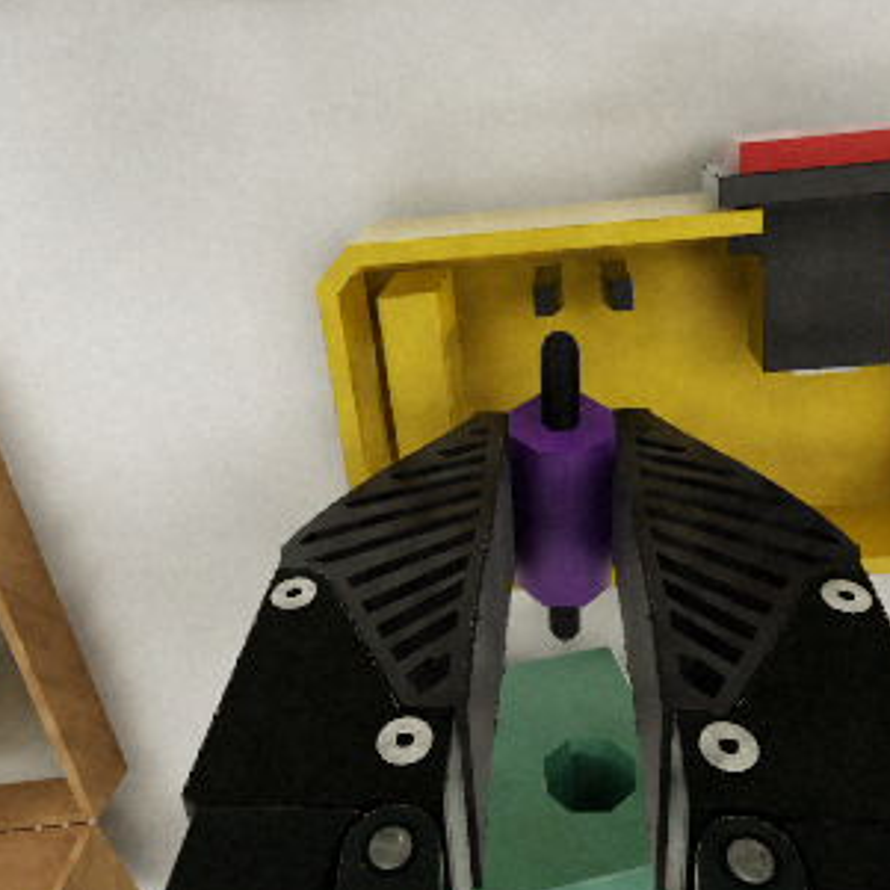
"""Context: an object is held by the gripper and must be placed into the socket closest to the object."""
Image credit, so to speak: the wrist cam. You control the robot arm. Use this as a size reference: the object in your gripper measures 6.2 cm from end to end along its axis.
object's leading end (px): (565, 632)
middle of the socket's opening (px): (589, 773)
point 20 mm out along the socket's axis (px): (582, 686)
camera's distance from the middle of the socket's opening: 18.5 cm
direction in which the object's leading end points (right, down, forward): [0.05, 0.88, 0.48]
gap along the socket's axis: 32 mm
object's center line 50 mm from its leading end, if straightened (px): (543, 373)
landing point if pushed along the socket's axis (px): (576, 775)
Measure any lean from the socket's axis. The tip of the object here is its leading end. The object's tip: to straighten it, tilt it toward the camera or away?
Toward, by 12°.
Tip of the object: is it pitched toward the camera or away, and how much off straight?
Away, 12°
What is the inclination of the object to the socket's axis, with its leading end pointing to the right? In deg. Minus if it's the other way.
-3
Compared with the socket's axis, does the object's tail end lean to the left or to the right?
right
